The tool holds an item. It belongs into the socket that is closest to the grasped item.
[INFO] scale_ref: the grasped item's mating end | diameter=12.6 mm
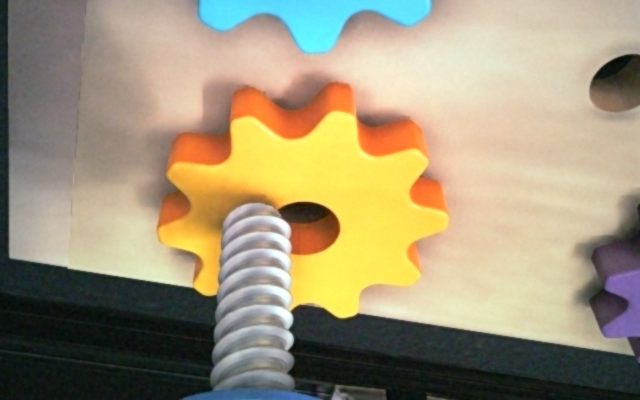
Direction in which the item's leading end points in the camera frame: [-0.05, -0.65, 0.76]
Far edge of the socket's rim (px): [302, 255]
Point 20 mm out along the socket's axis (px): [305, 312]
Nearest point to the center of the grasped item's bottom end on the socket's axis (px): [303, 236]
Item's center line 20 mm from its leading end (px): [250, 310]
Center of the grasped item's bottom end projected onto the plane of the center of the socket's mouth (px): [253, 218]
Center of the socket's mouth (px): [303, 229]
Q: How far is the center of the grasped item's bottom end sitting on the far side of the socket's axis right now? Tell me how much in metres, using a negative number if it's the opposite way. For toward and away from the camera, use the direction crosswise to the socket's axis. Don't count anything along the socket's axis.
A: -0.0027
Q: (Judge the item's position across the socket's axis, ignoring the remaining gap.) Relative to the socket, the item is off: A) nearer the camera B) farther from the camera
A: A
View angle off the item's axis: 42.6°
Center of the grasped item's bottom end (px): [253, 224]
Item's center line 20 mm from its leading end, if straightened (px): [248, 309]
